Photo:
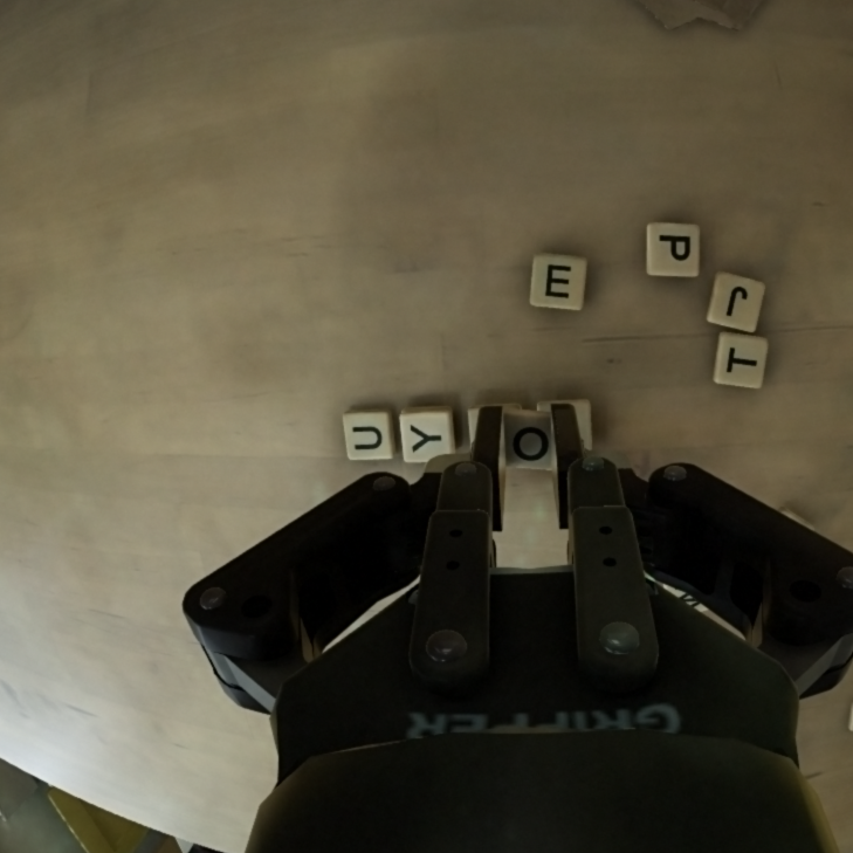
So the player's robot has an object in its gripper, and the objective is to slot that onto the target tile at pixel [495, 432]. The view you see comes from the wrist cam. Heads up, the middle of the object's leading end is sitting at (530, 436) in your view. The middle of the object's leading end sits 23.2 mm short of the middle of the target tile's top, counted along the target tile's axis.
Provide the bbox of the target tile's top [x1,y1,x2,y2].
[466, 404, 523, 459]

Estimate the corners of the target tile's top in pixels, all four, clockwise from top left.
(466, 407), (520, 404), (523, 456), (471, 459)

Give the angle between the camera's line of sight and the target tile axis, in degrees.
15°

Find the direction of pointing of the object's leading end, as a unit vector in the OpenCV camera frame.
[0.03, -0.37, 0.93]

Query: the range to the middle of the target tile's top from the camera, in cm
20.8 cm

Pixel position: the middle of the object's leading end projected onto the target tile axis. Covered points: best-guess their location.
(488, 450)

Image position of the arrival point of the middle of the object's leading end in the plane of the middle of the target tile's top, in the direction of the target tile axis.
(533, 420)

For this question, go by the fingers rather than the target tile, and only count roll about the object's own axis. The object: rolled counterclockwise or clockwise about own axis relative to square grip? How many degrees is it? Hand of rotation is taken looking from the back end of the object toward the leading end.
Clockwise, 6°

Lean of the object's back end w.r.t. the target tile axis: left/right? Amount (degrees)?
Right, 1°

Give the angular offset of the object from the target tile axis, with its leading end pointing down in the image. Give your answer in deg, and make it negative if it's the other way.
-14

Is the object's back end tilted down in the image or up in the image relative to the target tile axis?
Down

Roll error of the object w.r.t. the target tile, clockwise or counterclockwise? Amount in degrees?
Clockwise, 8°

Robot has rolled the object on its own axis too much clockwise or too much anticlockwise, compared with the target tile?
clockwise

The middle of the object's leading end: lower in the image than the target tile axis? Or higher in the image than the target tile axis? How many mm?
Higher, 5 mm

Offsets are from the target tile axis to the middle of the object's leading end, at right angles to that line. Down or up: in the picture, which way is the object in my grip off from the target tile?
up
